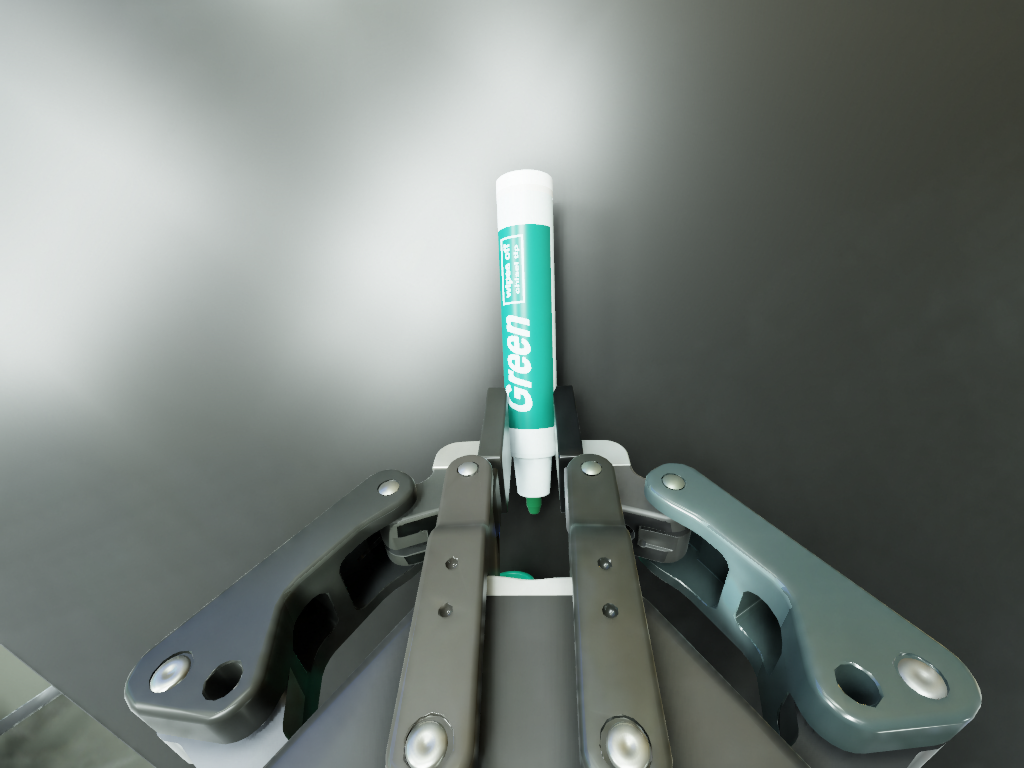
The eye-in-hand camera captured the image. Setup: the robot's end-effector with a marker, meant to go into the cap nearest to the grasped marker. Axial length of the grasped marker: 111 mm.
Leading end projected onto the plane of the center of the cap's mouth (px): [537, 583]
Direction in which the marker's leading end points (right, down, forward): [0.03, 1.00, 0.06]
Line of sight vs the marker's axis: 70°
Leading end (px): [534, 513]
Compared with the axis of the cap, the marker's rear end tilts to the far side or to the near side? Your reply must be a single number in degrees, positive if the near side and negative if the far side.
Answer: 1
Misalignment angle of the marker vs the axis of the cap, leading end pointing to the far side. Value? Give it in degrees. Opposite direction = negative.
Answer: 1
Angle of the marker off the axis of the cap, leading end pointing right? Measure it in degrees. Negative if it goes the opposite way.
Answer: -1
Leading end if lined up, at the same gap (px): [508, 511]
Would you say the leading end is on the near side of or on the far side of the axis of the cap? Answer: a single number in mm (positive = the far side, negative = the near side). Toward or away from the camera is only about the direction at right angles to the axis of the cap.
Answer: -2.6
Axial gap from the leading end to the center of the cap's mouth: 24.9 mm
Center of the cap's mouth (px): [511, 581]
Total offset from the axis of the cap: 9.4 mm
